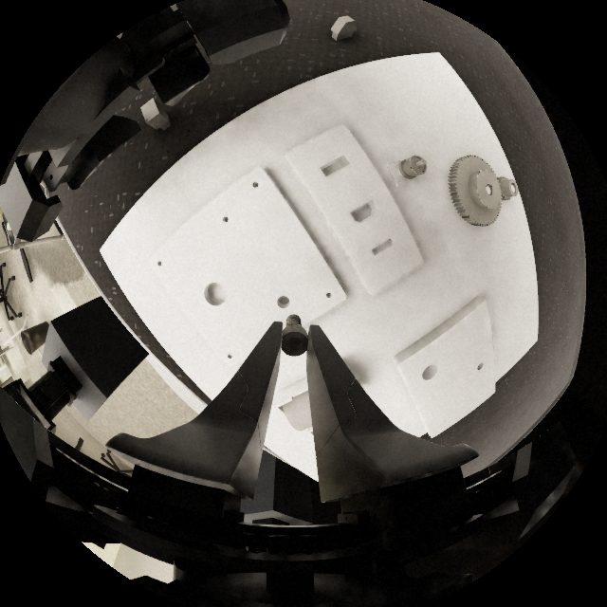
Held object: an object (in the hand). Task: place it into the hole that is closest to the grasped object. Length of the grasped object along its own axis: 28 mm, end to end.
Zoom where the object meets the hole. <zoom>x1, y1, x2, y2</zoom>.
<zoom>250, 260, 350, 360</zoom>
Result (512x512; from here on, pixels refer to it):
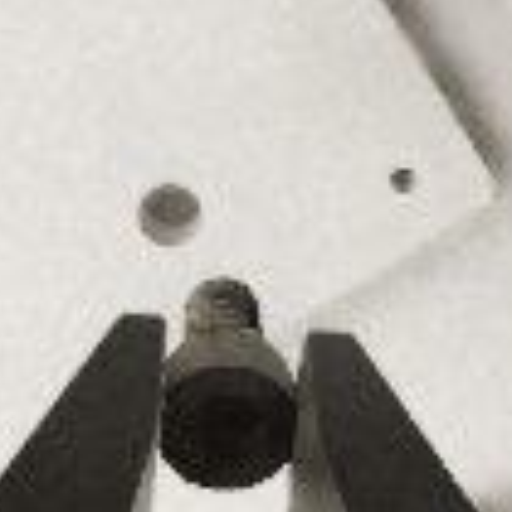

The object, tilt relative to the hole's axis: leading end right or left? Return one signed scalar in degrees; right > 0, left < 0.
-1

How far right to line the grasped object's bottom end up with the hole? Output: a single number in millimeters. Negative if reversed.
-6.9

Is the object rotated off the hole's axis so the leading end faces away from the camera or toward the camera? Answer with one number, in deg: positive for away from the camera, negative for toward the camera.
1
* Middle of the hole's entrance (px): [171, 216]
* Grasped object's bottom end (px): [221, 309]
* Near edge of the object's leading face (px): [224, 274]
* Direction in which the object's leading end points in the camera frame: [-0.06, -0.30, 0.95]
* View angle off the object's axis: 22°
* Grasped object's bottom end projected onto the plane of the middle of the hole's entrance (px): [222, 215]
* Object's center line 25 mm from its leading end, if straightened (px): [221, 417]
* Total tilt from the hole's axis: 1°
